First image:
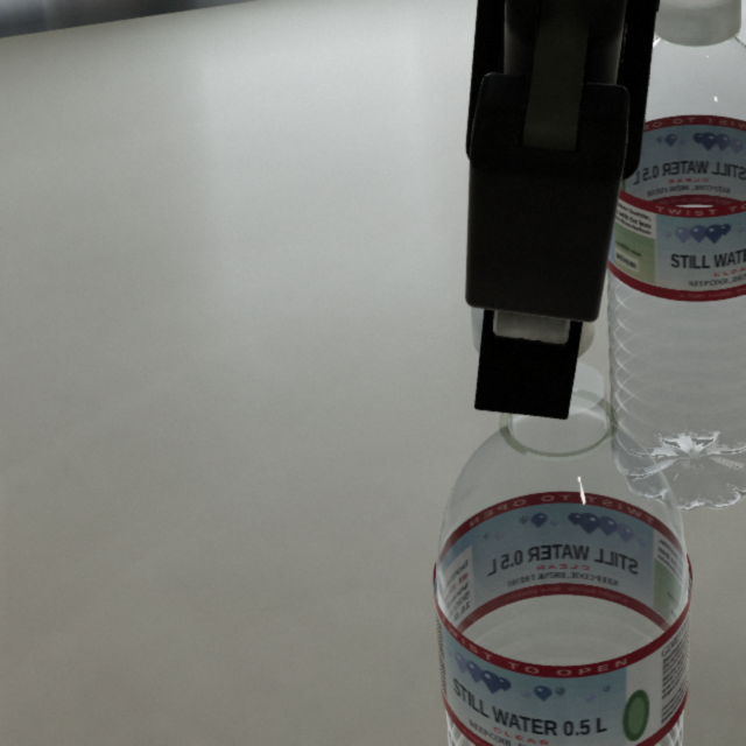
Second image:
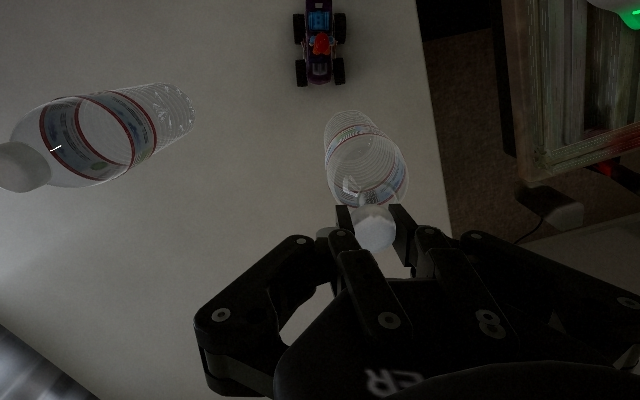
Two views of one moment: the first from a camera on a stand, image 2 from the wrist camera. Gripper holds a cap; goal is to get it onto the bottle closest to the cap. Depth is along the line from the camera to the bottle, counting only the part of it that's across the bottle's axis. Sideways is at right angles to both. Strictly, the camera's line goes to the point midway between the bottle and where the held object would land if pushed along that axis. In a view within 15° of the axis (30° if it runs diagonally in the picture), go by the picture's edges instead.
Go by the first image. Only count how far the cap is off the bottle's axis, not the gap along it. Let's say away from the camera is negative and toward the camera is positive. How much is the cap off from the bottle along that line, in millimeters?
-8.9 mm
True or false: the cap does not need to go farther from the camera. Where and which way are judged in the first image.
True
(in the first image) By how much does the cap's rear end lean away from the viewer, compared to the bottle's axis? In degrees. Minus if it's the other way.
-1
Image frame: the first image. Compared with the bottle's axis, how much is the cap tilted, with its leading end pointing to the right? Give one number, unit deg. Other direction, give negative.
1
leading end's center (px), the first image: x=533, y=336
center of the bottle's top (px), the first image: x=557, y=387
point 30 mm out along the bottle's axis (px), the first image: x=554, y=277
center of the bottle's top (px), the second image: x=381, y=208
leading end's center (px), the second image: x=369, y=224
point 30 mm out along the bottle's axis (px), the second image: x=393, y=236
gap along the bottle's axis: 8.3 mm
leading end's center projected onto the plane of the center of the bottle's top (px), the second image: x=366, y=217
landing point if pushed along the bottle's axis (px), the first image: x=534, y=365
